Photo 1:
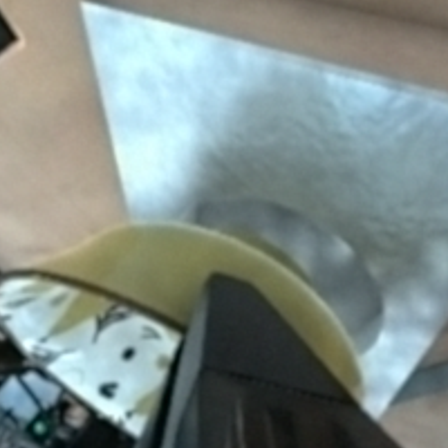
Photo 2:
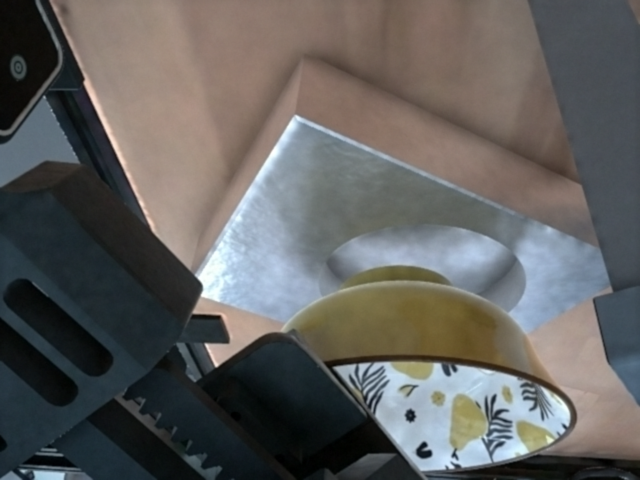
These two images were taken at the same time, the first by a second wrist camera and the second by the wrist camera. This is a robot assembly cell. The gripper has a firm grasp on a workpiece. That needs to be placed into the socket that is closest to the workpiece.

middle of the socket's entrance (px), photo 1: (268, 292)
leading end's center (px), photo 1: (252, 281)
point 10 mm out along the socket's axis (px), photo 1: (257, 311)
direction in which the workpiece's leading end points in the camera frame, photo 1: [0.44, -0.73, 0.52]
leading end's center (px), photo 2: (395, 296)
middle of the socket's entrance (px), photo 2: (419, 288)
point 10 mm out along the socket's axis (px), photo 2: (420, 309)
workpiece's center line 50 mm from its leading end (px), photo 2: (401, 412)
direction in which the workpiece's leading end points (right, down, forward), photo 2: [0.04, -0.81, 0.59]
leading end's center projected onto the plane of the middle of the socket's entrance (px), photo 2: (396, 288)
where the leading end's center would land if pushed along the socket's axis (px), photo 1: (257, 273)
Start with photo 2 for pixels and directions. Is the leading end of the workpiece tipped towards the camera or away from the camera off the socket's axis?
towards
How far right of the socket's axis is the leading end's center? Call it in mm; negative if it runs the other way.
-10
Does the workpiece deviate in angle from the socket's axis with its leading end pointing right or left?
left
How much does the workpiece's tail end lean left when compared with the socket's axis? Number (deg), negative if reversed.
-2
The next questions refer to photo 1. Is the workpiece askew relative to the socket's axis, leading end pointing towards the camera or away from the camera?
towards
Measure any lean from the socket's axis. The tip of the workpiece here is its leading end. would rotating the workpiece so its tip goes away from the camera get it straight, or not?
yes
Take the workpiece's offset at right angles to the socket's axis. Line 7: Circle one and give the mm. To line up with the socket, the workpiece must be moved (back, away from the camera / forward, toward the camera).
Back, away from the camera, 7 mm
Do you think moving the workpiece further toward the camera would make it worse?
Yes
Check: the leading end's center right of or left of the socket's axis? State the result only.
left
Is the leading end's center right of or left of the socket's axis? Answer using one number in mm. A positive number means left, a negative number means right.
7
